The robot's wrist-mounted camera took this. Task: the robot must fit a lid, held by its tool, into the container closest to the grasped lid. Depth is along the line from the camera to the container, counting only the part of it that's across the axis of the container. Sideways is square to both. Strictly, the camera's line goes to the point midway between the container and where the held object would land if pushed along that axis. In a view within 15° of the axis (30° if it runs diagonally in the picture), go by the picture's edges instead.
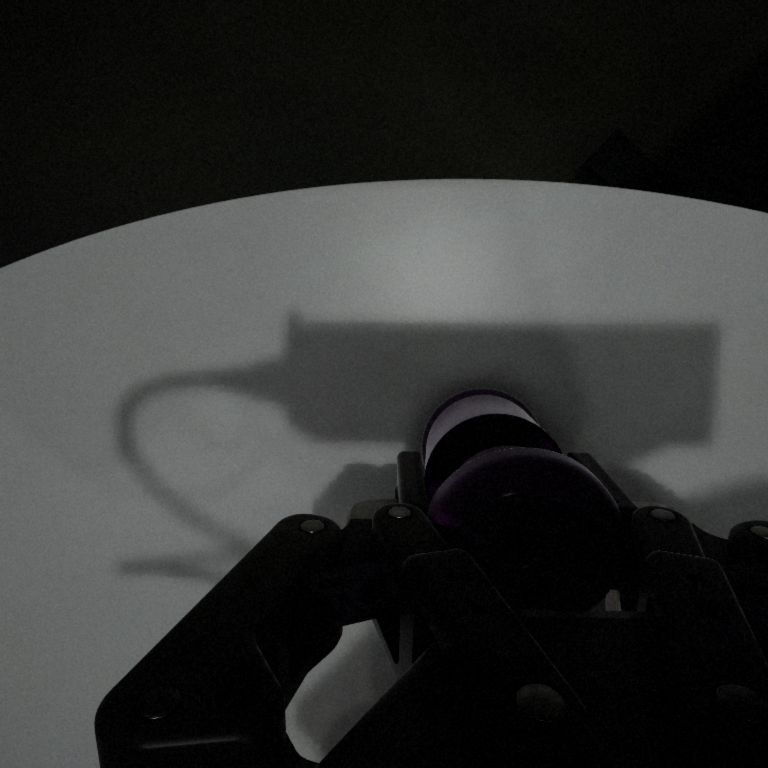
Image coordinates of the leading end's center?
x=504, y=494
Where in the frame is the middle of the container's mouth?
x=496, y=485
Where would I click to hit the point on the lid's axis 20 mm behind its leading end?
x=519, y=538
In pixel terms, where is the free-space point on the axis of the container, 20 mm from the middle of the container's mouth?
x=504, y=506
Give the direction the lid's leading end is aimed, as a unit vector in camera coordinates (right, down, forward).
[0.02, -0.34, 0.94]
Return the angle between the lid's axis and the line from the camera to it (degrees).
32°
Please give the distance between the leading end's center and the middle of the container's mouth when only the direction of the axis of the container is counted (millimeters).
16.1 mm
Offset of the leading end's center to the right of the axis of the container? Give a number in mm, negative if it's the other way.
1.1
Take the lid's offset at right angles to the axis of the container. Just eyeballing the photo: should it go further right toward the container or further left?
It should go further left.
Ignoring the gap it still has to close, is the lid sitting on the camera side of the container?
Yes
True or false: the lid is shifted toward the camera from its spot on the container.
True
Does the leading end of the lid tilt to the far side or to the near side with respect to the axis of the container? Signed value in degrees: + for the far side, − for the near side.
-14
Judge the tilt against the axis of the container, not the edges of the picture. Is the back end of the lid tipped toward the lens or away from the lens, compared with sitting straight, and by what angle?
Away from the lens, 14°
